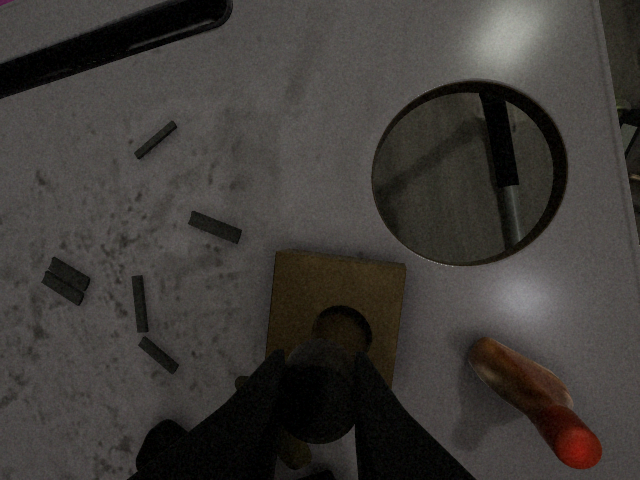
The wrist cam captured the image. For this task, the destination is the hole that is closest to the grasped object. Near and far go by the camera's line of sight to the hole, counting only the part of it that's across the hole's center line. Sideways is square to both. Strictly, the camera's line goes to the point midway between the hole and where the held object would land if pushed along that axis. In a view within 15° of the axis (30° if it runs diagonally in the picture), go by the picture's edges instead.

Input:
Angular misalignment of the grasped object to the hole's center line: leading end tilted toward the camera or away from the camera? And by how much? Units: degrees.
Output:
away, 5°

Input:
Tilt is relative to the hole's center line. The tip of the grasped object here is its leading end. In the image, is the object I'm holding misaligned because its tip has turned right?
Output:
No

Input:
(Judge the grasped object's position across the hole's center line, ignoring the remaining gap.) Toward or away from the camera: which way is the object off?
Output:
Away from the camera

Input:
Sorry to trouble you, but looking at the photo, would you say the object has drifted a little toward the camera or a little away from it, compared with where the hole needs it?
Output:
away

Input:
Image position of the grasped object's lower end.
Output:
(320, 373)

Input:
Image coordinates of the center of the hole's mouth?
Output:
(341, 335)

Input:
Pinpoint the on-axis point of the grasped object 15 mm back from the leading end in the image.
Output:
(318, 395)

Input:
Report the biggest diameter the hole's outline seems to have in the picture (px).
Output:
63 px

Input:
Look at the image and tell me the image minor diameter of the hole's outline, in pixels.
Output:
58 px

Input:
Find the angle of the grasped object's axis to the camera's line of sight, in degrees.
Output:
23°

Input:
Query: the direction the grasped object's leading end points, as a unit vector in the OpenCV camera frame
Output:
[0.04, -0.02, 1.00]

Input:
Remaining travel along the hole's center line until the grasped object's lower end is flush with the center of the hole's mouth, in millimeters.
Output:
32 mm

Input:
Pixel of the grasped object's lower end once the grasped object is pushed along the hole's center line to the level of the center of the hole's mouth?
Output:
(335, 341)

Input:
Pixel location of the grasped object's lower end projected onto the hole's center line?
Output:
(326, 366)
